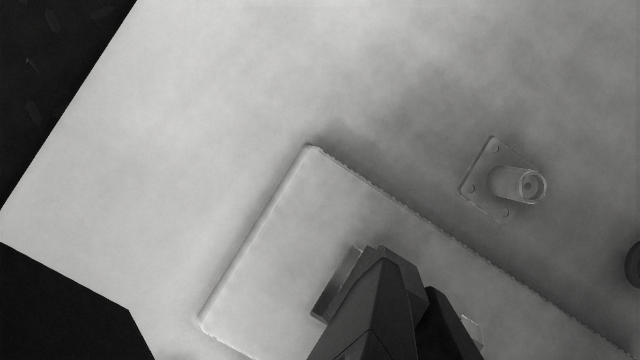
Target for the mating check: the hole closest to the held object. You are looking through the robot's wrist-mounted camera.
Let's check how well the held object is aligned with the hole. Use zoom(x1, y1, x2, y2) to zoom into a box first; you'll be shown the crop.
zoom(300, 180, 480, 360)
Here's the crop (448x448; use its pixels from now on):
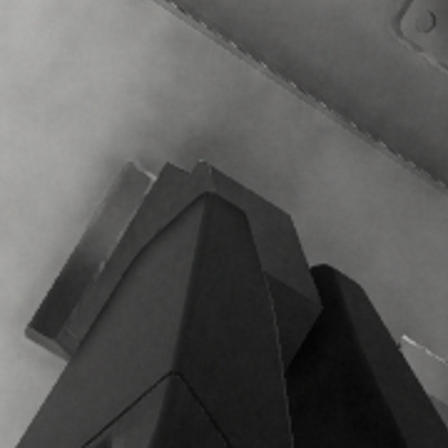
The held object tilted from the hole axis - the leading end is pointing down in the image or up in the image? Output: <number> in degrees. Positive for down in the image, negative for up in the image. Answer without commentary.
0
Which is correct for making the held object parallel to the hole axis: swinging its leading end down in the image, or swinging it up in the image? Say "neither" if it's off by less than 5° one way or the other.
neither
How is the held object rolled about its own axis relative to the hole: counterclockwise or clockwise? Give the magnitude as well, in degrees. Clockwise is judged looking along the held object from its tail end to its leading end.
counterclockwise, 1°
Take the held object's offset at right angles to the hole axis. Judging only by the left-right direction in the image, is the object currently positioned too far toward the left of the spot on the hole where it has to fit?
No
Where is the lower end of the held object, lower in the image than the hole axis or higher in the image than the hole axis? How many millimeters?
higher, 0.8 mm
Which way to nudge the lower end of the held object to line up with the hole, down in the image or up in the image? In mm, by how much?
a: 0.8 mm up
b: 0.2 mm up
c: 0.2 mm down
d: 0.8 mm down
d
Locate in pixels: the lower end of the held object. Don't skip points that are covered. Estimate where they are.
(144, 262)
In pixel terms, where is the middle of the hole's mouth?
(107, 265)
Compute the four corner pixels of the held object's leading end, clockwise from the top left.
(166, 161), (220, 195), (122, 362), (66, 330)
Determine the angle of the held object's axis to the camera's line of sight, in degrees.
25°
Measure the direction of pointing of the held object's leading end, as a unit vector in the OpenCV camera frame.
[-0.30, -0.10, 0.95]
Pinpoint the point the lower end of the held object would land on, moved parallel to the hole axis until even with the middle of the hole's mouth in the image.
(134, 255)
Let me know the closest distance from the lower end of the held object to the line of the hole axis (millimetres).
2.9 mm
